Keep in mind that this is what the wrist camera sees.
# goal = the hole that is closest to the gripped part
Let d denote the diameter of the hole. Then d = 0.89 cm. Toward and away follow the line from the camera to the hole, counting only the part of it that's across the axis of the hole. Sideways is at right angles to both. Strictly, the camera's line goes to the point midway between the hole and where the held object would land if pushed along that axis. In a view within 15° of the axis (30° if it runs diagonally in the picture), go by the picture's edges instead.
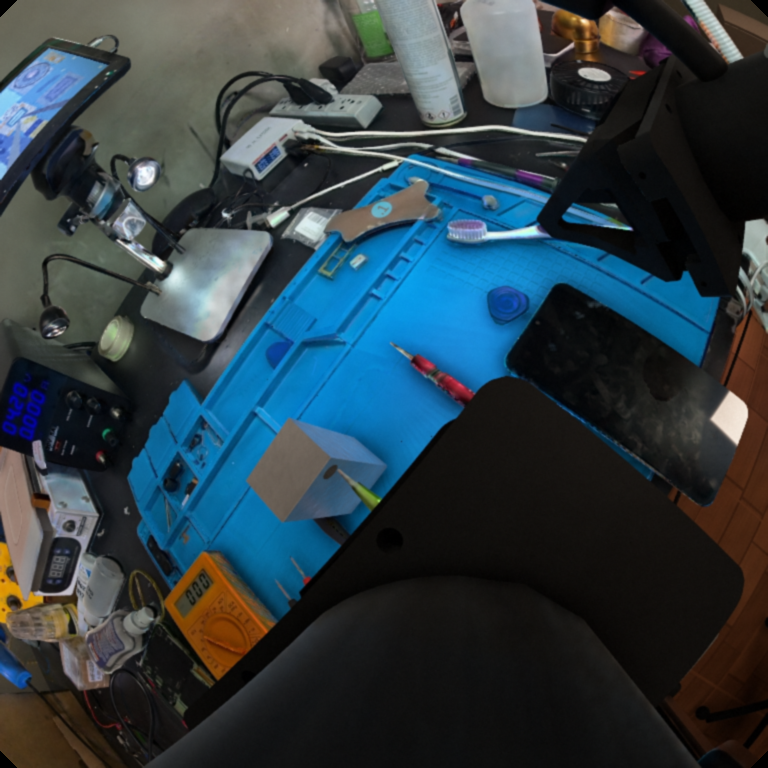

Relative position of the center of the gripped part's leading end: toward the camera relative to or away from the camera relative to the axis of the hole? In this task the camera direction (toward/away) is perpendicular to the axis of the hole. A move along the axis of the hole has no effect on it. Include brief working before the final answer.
Leading end at [338, 469], hole at [330, 472]
Gap along the axis ≈ 3.0 mm
Pushed straight in, it lands at [333, 465]
Its miss has a component of 2.2 px toward the camera
Scale that way ≈ 0.86 px/mm
Offset = 2.2 / 0.86 = 2.6 mm
So: Toward
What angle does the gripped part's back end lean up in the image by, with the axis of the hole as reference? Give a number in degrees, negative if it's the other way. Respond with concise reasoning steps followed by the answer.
Leading end at [338, 469]
20 mm back along its center line: [369, 499]
If it were straight, that would be at [370, 498]
The difference has a component of 0.7 px down in the image
At about 2.31 px/mm, that's 0.7 / 2.31 = 0.3 mm
Its back end leans asin(0.3 / 20) = 1° that way, so its leading end points up in the image
So: -1
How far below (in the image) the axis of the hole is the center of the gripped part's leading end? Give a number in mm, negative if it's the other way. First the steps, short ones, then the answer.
Leading end at [338, 469], hole at [330, 472]
Gap along the axis ≈ 3.0 mm
Pushed straight in, it lands at [333, 465]
Its miss has a component of 6.9 px up in the image
Scale that way ≈ 2.17 px/mm
Offset = 6.9 / 2.17 = 3.2 mm
So: -3.2
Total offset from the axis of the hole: 4.1 mm
